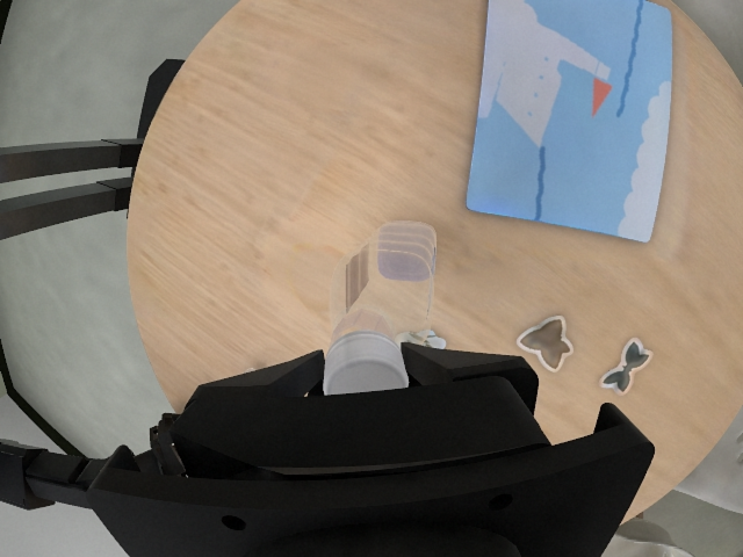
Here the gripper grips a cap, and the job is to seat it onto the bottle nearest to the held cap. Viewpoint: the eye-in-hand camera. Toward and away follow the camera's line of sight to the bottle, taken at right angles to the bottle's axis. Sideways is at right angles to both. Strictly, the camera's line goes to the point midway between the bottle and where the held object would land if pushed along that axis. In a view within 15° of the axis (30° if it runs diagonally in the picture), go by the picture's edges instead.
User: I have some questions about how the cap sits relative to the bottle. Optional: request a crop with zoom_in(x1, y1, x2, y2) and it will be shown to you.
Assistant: zoom_in(310, 270, 450, 410)
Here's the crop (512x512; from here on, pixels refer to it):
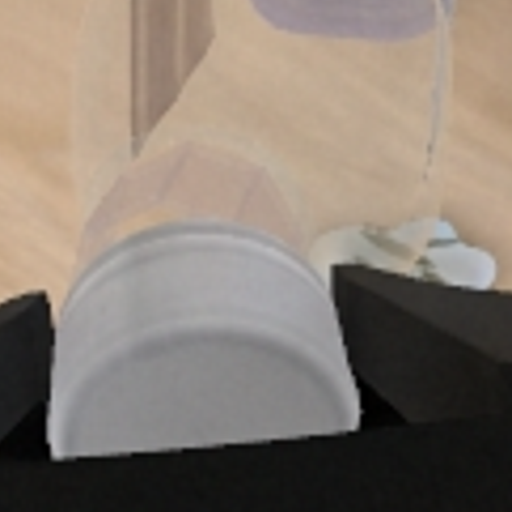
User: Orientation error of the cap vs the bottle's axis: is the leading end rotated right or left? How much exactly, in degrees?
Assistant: 16° left
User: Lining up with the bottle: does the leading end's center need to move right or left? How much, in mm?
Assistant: 4.1 mm left
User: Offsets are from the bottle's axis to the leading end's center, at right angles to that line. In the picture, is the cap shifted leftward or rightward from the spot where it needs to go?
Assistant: It's shifted rightward.
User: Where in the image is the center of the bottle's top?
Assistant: [172, 298]
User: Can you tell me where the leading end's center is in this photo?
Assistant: [196, 328]
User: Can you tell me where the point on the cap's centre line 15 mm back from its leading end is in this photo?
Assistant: [203, 409]
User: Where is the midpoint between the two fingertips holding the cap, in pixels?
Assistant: [194, 332]
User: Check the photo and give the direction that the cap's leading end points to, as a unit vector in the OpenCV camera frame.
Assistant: [-0.07, -0.39, 0.92]
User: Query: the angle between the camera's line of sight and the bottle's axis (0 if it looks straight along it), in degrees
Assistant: 32
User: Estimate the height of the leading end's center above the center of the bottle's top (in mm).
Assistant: 6.0
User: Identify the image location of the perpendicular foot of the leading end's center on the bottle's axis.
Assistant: [159, 323]
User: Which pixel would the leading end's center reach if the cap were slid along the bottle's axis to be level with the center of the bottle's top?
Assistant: [207, 303]
